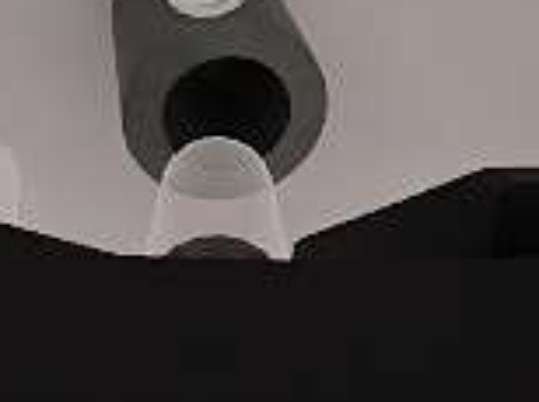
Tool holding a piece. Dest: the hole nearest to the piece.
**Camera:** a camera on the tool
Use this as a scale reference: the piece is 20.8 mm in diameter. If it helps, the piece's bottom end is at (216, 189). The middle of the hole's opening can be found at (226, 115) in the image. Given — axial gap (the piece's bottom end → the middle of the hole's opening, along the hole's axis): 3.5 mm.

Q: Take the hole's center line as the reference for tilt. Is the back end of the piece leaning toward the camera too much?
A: Yes

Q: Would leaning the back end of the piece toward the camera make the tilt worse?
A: Yes

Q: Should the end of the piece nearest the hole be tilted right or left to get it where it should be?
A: left

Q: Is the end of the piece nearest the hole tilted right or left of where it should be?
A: right

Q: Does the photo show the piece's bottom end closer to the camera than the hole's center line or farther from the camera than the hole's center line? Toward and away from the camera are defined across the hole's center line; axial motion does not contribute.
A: farther

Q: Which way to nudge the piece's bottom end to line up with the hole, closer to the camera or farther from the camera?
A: closer

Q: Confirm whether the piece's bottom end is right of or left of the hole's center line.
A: left

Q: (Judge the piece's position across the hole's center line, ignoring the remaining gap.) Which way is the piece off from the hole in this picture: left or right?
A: left

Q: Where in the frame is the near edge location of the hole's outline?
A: (211, 58)

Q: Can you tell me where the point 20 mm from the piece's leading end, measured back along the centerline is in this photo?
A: (216, 220)

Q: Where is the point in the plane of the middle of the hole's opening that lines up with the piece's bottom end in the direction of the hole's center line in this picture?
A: (213, 179)
